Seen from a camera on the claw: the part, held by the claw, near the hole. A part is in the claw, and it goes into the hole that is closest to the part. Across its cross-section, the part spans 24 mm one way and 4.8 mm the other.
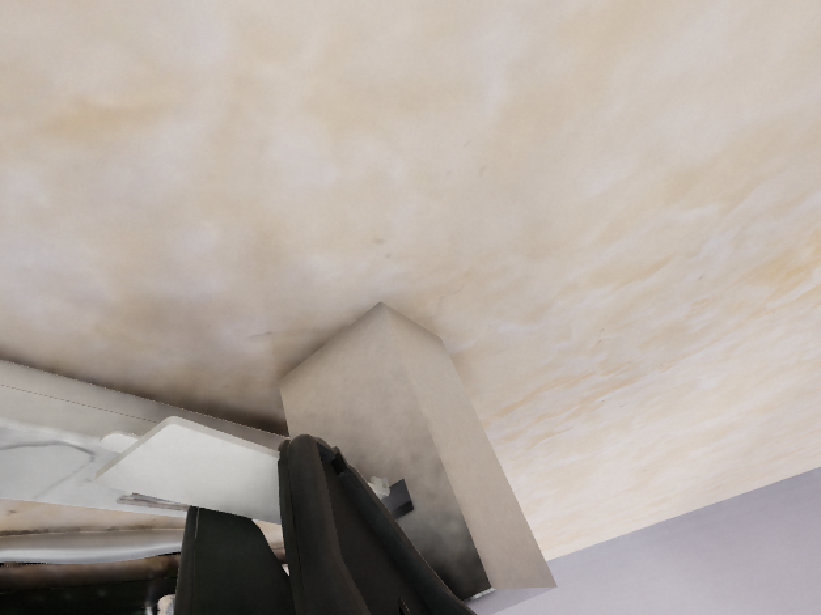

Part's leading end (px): (352, 506)
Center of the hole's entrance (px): (368, 517)
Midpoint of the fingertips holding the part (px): (293, 485)
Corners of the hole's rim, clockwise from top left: (326, 523), (403, 478), (414, 509), (333, 554)
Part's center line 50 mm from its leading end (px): (183, 457)
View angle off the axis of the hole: 39°
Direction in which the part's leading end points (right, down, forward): [0.63, 0.41, 0.66]
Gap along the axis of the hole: 4.0 mm
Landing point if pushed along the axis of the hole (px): (362, 508)
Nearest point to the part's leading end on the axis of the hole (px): (357, 515)
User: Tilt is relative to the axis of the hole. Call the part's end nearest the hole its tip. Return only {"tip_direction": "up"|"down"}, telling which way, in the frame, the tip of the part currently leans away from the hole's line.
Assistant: {"tip_direction": "down"}
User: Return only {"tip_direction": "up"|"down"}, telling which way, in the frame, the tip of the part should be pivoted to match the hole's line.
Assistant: {"tip_direction": "up"}
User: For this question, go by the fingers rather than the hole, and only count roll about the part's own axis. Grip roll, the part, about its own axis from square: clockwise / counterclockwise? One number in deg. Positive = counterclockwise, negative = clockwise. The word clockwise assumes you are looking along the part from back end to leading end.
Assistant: -1
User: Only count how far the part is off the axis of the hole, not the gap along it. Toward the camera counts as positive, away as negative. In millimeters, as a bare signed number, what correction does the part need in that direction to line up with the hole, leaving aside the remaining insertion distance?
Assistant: 2.0
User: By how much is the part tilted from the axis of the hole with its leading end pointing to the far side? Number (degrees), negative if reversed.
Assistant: -1
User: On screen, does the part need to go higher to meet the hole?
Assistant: No
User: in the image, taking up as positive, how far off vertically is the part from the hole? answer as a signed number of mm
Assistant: +2.0 mm
